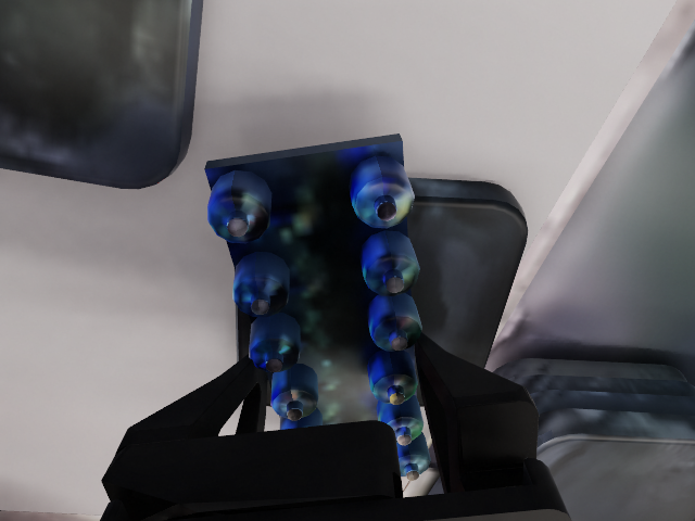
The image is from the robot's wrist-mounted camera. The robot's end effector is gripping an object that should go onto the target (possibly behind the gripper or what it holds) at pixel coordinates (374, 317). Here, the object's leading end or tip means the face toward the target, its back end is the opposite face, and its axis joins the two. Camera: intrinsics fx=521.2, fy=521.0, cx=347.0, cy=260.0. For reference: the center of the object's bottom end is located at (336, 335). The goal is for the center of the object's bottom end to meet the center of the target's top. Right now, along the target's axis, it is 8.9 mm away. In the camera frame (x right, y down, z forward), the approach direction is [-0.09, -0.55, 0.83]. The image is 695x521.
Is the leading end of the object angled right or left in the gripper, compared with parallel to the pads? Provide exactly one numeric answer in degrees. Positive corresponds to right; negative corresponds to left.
-3

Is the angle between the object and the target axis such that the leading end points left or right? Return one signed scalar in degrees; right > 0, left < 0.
+1

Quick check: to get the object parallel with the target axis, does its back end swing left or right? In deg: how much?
right, 1°

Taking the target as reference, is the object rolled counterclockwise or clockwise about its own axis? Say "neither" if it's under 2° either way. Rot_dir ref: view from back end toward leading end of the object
counterclockwise

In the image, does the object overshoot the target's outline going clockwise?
No.

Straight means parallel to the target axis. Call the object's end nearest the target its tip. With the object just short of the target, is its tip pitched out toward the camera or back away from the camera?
Out toward the camera

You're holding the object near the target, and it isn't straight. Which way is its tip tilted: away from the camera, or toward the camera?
toward
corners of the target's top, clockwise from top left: (233, 187), (542, 202), (473, 408), (239, 409)
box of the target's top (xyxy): [233, 187, 542, 409]
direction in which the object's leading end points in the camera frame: [-0.09, -0.58, 0.81]
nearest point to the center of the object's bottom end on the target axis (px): (377, 330)
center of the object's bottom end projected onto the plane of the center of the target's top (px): (334, 322)
